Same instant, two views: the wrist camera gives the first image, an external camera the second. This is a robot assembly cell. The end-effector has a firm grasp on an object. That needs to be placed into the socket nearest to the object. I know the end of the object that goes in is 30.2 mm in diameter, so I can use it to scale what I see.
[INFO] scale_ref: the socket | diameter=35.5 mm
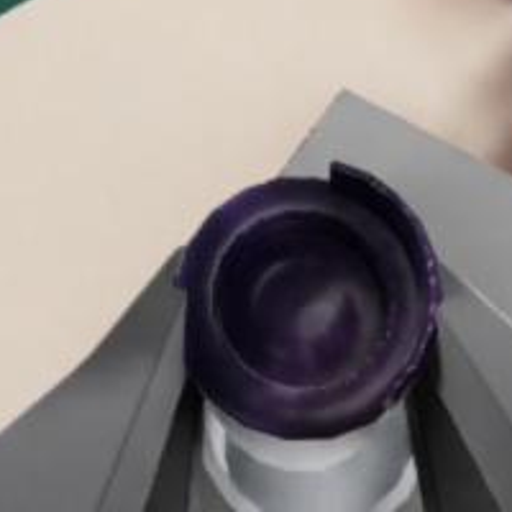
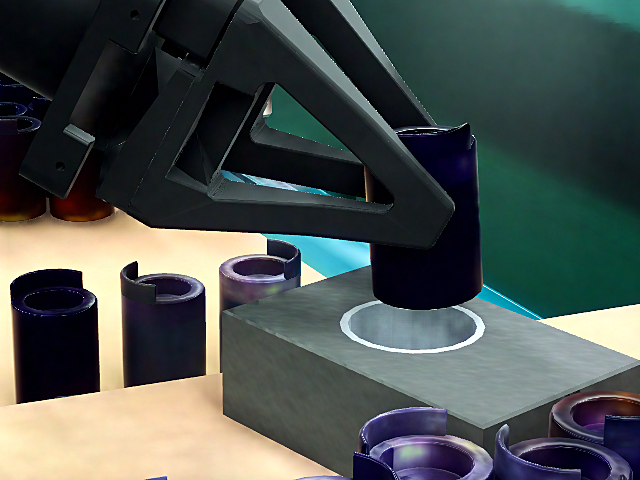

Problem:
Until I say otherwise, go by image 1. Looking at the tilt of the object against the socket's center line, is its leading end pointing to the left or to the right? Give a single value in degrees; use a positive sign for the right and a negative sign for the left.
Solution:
-2

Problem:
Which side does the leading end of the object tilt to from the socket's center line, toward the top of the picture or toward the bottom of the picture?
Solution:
Up

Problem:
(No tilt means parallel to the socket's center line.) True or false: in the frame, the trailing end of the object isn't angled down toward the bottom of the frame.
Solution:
False

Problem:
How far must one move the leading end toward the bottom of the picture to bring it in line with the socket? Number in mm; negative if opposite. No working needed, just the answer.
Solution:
3.7

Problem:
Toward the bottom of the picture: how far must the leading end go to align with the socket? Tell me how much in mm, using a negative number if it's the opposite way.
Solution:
3.7

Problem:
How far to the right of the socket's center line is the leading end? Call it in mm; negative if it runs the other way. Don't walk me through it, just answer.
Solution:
-1.9

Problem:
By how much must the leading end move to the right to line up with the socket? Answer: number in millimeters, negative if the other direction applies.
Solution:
1.9

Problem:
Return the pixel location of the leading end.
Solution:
(299, 365)

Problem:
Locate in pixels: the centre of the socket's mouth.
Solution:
(312, 403)

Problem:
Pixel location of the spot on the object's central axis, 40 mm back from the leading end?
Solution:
(301, 302)

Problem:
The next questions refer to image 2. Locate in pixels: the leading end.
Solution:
(427, 290)

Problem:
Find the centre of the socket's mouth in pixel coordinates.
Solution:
(412, 324)

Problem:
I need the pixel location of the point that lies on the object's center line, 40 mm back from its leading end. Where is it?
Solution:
(419, 152)

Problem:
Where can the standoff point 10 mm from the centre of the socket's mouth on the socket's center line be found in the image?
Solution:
(413, 291)

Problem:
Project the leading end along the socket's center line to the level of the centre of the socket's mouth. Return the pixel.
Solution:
(426, 323)

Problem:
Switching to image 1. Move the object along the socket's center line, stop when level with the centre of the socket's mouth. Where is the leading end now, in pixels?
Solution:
(300, 381)

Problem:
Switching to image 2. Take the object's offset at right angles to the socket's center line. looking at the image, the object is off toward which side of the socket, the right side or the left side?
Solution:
the right side

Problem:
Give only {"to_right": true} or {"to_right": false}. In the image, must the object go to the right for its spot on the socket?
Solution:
{"to_right": false}

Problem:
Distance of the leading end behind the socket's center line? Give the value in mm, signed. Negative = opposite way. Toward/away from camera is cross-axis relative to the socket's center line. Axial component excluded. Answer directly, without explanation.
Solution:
1.3
